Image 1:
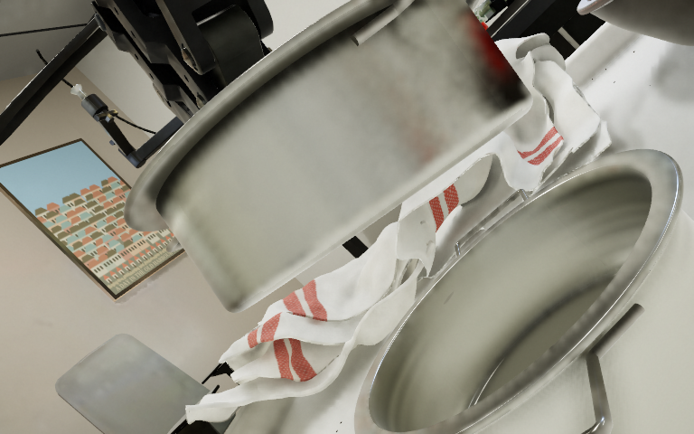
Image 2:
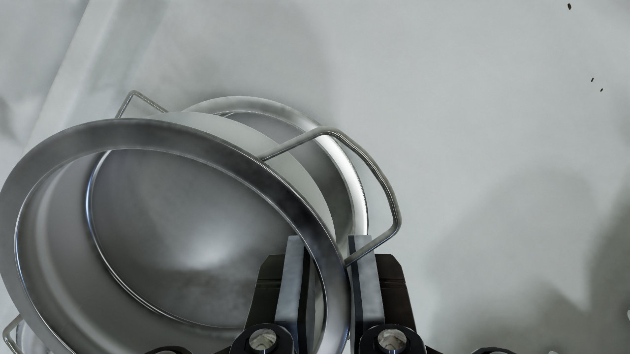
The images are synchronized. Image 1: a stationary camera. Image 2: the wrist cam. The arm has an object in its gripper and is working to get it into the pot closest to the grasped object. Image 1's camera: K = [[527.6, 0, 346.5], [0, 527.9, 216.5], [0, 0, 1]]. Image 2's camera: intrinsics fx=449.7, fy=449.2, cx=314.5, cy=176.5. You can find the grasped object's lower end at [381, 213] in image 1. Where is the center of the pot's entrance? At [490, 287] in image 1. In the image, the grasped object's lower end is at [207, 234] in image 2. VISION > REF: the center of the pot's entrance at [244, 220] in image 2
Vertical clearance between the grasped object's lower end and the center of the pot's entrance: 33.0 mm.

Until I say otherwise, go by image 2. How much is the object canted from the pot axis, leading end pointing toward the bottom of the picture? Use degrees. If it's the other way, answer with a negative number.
-11
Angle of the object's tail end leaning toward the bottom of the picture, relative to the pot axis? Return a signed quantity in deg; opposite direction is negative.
11
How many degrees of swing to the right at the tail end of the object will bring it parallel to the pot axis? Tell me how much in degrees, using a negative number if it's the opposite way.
0
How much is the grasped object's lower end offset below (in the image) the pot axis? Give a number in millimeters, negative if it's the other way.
-7.1
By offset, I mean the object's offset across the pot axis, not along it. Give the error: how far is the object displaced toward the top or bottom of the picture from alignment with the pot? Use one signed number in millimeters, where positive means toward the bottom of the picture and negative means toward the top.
-7.1 mm
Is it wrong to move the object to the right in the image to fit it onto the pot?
No
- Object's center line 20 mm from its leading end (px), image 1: [334, 145]
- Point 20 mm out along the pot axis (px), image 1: [434, 231]
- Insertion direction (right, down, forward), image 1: [0.71, 0.70, 0.04]
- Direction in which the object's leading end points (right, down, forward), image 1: [0.57, 0.82, -0.02]
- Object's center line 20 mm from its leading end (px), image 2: [182, 272]
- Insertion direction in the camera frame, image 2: [0.15, -0.25, 0.96]
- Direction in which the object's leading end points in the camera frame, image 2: [0.14, -0.43, 0.89]
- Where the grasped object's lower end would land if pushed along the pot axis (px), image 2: [239, 203]
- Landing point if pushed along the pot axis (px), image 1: [477, 308]
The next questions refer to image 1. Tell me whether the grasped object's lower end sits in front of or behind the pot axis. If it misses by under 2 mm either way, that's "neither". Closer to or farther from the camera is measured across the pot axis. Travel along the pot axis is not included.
In front
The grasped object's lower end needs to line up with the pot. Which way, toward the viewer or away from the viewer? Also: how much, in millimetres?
4.2 mm away
